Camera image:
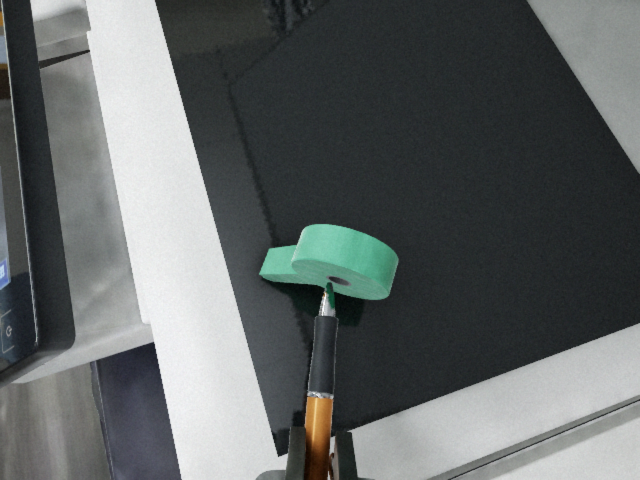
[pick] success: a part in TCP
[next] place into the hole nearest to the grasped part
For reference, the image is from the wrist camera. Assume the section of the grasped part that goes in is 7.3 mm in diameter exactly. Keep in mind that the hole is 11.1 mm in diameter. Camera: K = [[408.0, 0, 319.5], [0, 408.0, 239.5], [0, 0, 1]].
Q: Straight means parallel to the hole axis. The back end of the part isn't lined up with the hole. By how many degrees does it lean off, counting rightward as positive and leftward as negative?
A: +13°

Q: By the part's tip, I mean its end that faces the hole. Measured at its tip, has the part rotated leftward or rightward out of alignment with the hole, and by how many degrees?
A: Leftward, 13°

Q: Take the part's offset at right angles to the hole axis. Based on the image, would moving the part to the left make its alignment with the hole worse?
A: Yes

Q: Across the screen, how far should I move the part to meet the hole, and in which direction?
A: 4.1 mm to the right

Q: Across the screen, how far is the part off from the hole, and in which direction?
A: 4.1 mm to the left
